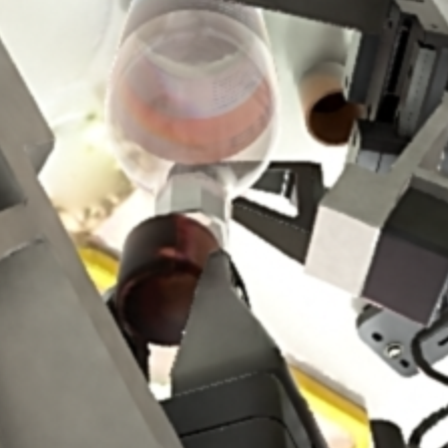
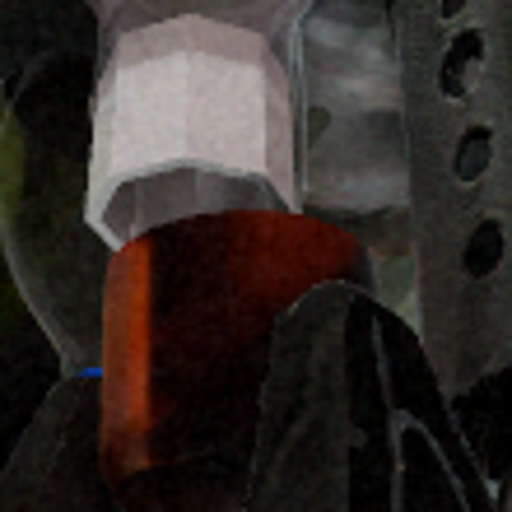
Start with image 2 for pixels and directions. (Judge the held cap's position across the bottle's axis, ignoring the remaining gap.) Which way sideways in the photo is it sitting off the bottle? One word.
right
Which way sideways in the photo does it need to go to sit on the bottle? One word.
left
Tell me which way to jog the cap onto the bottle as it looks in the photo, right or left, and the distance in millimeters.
Left, 5 millimeters
